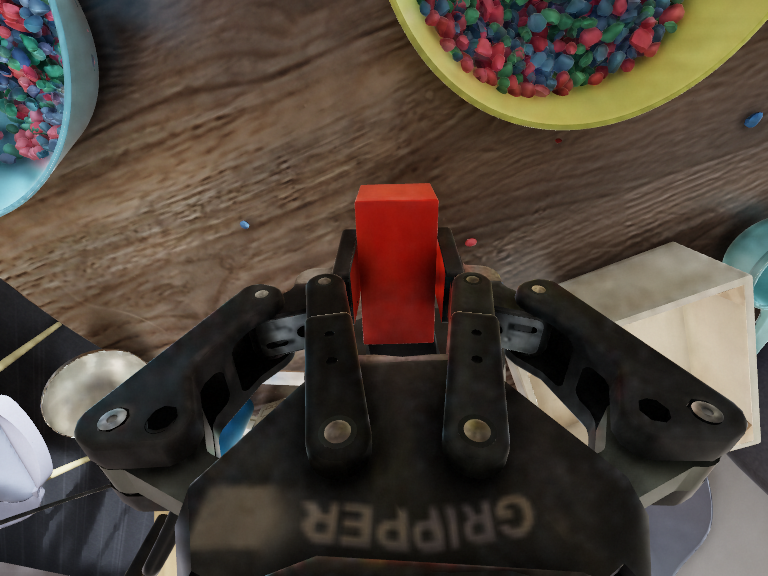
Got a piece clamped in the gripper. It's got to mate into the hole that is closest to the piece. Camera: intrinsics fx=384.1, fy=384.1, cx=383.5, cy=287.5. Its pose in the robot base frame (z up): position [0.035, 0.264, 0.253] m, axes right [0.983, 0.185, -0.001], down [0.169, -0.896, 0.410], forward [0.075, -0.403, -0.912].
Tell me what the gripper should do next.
Swing the piece's back end 7° left and 2° away from the camera, pivoting on its leading end. Move the piece 4 mm away from the camera. Then push it straight in.
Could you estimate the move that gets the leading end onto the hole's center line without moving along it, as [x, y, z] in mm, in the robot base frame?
[-0.3, -0.1, -4.0]
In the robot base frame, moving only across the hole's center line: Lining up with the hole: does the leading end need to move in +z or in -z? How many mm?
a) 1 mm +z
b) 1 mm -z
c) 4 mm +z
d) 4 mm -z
d
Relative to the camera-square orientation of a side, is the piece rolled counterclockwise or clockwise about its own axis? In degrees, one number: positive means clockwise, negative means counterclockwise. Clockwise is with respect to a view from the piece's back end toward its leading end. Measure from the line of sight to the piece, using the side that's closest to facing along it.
-1
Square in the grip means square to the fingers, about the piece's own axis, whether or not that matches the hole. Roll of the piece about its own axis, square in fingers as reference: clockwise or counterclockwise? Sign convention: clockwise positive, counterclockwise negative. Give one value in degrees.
0
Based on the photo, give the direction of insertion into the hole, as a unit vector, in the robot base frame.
[0.33, -0.94, 0.00]
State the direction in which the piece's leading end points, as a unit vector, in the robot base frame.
[0.21, -0.98, -0.03]
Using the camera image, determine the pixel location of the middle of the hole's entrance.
[401, 353]
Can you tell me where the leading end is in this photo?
[397, 325]
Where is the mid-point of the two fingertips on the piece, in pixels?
[396, 250]
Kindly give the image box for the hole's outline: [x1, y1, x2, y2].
[363, 329, 444, 381]
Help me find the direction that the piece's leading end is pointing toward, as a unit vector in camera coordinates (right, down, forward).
[0.03, 0.90, 0.44]
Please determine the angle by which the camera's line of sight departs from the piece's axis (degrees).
58°
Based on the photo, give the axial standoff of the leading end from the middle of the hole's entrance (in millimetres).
17 mm
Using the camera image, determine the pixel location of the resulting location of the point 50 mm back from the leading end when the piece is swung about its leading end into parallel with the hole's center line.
[381, 216]
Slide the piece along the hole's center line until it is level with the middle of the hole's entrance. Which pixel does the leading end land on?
[402, 358]
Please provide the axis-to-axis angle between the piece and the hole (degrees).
7°
